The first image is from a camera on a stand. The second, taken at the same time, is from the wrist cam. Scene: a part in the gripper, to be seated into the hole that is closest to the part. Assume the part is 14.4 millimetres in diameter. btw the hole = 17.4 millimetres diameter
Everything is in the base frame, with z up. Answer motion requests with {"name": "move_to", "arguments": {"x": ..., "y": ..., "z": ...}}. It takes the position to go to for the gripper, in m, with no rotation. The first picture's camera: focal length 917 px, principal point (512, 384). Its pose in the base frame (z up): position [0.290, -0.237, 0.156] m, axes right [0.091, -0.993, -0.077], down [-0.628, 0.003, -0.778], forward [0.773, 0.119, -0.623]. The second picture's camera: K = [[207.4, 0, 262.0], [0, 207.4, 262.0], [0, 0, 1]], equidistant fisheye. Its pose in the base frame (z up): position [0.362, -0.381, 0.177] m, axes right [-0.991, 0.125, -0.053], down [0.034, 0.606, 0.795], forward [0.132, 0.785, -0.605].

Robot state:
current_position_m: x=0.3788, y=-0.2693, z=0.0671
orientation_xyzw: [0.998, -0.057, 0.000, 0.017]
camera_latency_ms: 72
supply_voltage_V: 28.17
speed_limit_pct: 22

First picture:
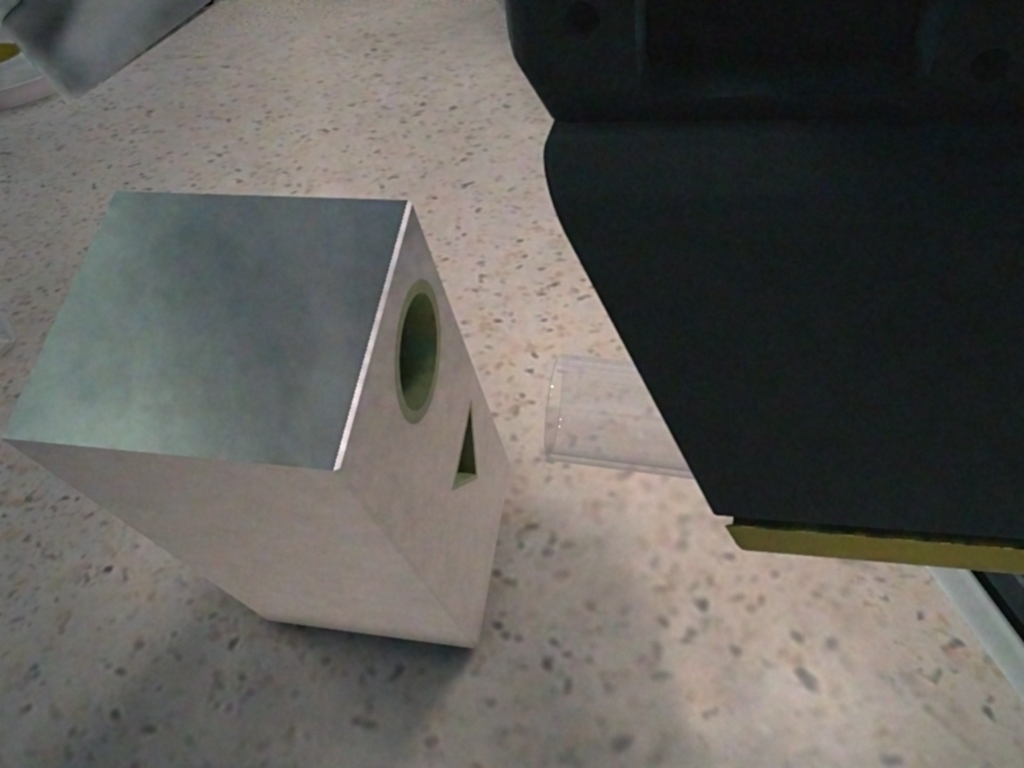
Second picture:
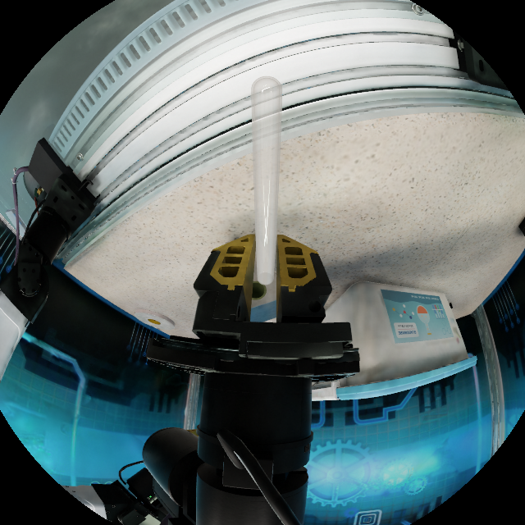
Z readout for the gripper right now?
0.0671 m
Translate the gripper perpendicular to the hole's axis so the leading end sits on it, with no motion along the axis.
{"name": "move_to", "arguments": {"x": 0.3882, "y": -0.2704, "z": 0.0675}}
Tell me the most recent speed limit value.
22%
